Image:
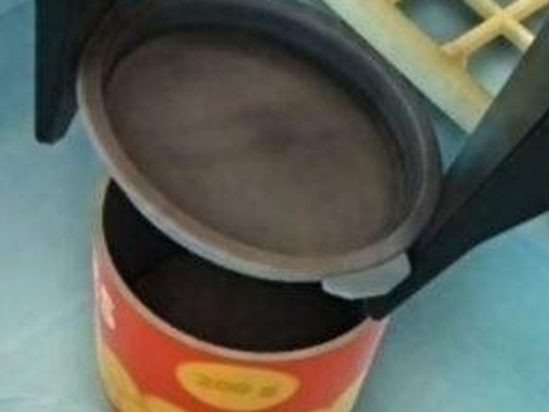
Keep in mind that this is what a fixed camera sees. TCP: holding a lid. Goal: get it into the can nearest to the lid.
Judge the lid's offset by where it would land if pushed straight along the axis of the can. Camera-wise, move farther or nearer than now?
Farther
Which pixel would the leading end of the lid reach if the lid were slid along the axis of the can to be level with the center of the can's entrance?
(243, 230)
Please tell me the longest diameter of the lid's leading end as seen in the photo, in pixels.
330 px
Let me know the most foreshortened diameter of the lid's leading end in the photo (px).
227 px
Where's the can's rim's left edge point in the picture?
(105, 192)
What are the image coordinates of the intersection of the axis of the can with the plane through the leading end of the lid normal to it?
(273, 144)
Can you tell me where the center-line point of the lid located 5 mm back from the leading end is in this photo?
(267, 131)
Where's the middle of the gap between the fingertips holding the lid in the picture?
(221, 231)
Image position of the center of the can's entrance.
(257, 225)
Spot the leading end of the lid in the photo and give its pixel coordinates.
(258, 149)
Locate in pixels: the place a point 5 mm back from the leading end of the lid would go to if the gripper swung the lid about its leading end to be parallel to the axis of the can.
(261, 132)
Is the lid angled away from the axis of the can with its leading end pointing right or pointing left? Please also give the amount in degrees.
left, 10.2 deg
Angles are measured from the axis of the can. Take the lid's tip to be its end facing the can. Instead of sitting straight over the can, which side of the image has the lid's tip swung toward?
Left
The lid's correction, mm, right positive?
2.5 mm
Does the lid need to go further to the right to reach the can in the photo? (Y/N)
Y
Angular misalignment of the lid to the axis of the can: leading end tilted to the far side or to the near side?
near side
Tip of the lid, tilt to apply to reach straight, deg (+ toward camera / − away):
-5.0°
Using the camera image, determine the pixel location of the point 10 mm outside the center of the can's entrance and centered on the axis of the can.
(263, 195)
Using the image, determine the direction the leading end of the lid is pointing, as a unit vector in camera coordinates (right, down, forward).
[-0.46, 0.49, 0.73]
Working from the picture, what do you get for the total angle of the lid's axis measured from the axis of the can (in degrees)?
11.4 deg
